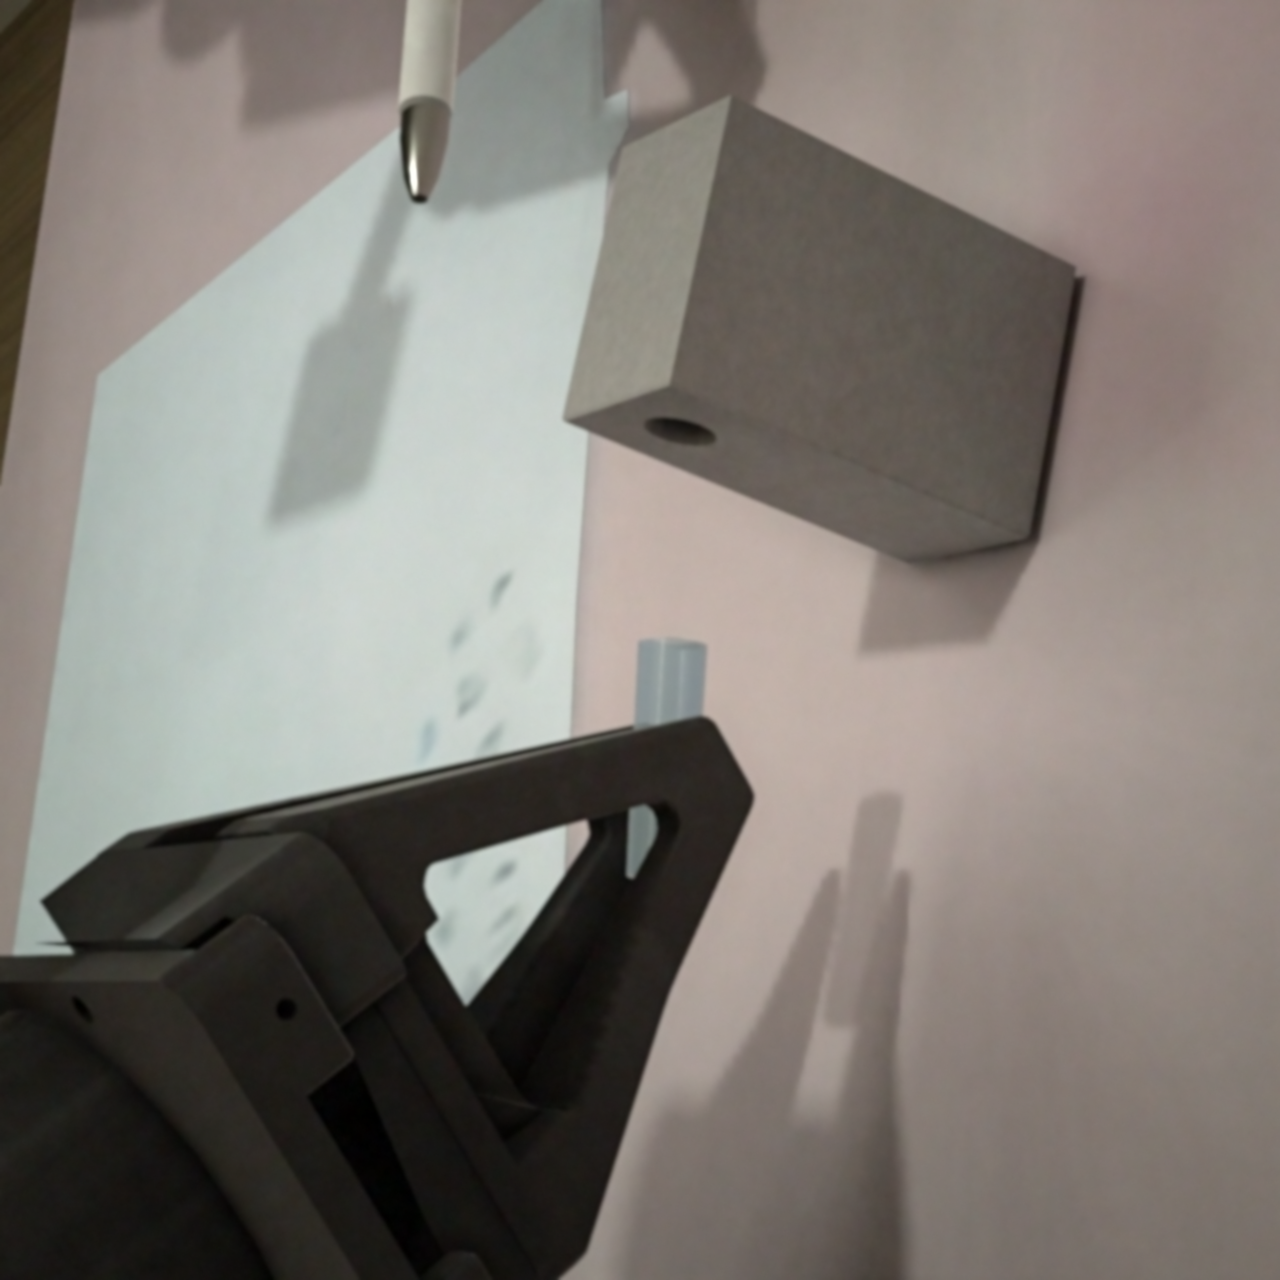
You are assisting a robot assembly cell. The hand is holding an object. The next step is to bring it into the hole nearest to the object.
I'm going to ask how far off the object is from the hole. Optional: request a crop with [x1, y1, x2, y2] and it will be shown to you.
[440, 310, 960, 830]
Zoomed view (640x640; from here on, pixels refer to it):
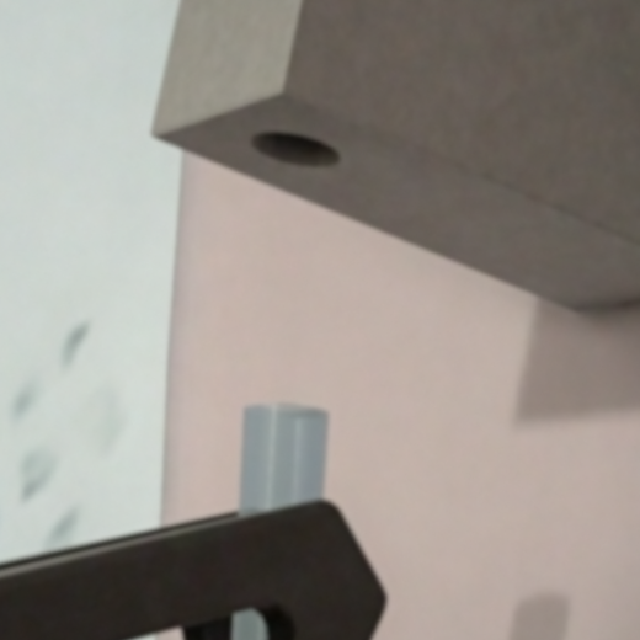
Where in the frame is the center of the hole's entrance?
(295, 149)
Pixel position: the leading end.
(286, 406)
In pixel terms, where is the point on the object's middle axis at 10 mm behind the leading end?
(282, 492)
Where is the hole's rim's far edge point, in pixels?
(292, 164)
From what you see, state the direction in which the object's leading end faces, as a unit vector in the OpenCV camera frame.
[0.06, -0.99, 0.16]
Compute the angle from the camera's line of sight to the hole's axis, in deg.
71 degrees
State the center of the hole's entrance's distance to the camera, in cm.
39.9 cm
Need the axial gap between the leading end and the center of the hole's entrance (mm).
28 mm
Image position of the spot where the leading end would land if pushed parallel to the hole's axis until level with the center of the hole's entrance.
(333, 183)
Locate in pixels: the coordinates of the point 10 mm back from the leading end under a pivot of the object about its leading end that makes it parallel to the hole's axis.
(269, 489)
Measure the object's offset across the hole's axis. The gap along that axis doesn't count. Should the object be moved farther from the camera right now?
No
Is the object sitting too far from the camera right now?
Yes
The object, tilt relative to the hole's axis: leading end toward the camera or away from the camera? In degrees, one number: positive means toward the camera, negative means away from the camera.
6
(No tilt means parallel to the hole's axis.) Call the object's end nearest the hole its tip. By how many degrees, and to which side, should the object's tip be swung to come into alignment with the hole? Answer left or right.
9 degrees, right
